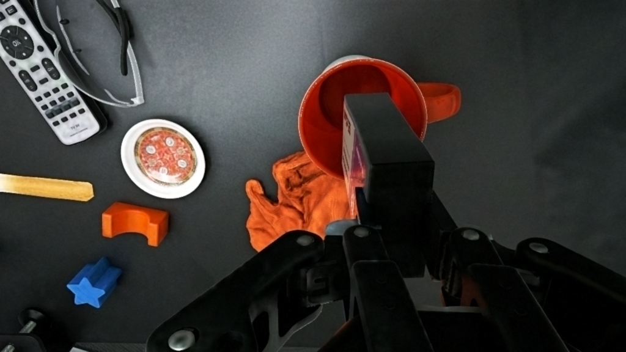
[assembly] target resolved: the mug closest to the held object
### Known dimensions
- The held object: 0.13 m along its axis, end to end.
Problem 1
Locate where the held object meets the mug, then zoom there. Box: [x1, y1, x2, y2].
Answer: [200, 0, 490, 290]
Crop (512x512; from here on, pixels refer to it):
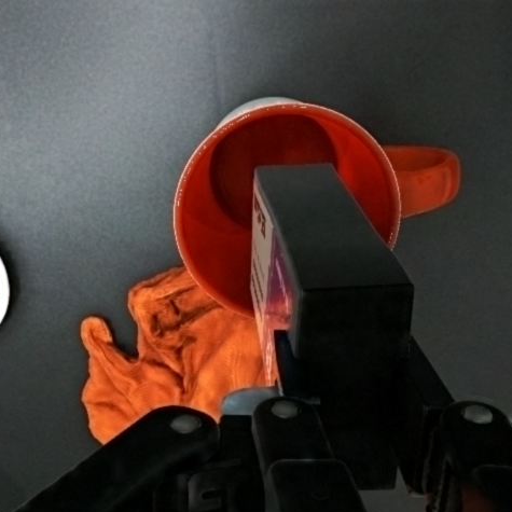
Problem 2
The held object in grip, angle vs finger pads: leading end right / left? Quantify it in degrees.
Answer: 2 degrees left
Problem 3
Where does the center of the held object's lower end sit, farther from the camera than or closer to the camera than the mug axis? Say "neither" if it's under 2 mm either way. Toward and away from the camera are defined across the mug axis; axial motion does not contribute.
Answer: farther
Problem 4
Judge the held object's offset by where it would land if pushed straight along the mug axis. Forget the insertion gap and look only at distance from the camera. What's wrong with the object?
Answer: Too far from the camera.
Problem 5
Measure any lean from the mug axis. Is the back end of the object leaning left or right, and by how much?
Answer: Right, 2°
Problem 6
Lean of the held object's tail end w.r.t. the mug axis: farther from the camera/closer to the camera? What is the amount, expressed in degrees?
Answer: 1 degree farther
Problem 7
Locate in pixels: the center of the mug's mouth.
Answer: (286, 220)
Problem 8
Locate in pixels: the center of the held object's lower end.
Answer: (288, 229)
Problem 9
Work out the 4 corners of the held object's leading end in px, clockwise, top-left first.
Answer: (254, 161), (331, 163), (319, 292), (248, 291)
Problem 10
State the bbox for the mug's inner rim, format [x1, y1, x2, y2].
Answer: [182, 112, 392, 316]
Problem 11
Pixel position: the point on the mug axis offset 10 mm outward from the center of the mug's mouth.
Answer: (287, 227)
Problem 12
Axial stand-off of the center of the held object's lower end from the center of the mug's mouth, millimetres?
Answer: 1 mm
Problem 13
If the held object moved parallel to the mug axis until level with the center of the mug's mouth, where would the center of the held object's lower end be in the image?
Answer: (288, 229)
